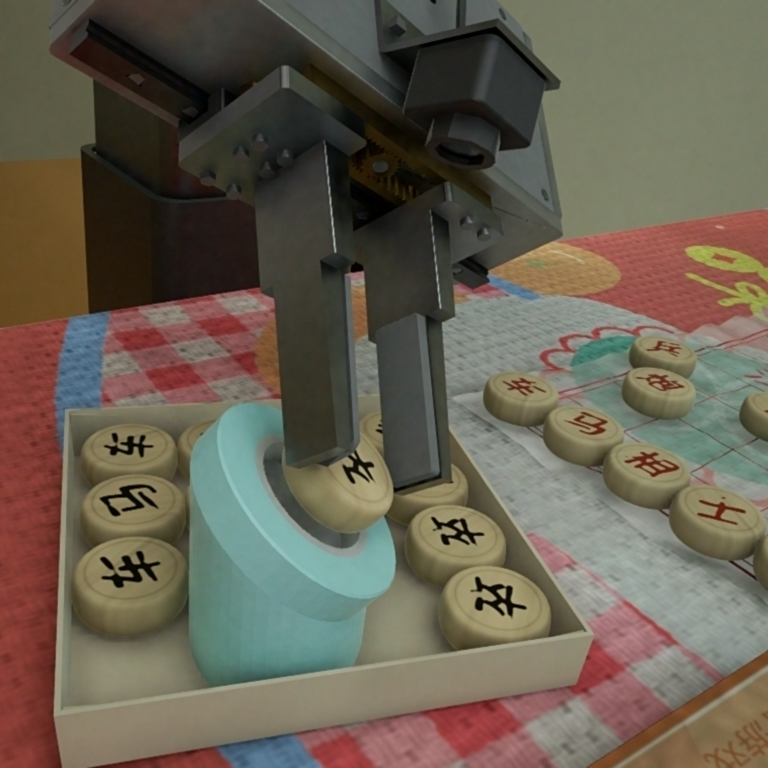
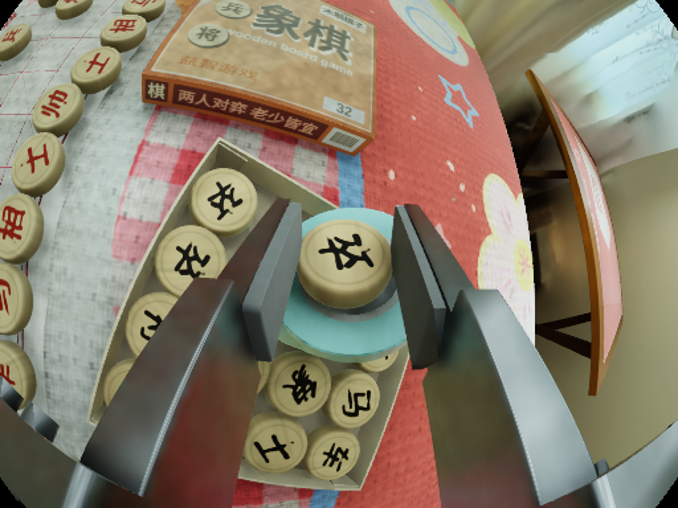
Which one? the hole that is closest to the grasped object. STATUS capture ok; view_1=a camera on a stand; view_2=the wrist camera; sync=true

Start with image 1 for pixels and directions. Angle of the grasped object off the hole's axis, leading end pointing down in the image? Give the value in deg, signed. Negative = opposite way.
-2
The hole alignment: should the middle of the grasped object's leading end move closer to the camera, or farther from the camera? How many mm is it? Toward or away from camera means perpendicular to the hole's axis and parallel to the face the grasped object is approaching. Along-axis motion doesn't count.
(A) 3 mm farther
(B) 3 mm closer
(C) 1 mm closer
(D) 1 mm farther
B
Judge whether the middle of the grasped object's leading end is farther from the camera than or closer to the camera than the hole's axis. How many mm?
Farther, 3 mm
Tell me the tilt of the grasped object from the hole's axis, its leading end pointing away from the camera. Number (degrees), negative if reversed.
+7
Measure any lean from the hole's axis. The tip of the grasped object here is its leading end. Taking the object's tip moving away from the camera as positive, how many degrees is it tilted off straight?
7°
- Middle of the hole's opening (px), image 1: [313, 493]
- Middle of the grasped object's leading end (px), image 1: [322, 486]
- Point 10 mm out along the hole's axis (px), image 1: [342, 468]
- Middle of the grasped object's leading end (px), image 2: [343, 272]
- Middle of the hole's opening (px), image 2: [352, 270]
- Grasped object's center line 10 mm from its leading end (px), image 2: [345, 252]
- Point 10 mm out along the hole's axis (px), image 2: [352, 252]
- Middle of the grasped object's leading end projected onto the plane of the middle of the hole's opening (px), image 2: [344, 274]
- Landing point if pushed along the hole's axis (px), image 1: [318, 490]
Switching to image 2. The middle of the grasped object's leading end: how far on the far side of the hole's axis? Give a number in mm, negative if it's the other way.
-2
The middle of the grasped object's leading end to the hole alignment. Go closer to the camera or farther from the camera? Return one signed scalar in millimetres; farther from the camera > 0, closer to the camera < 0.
+2
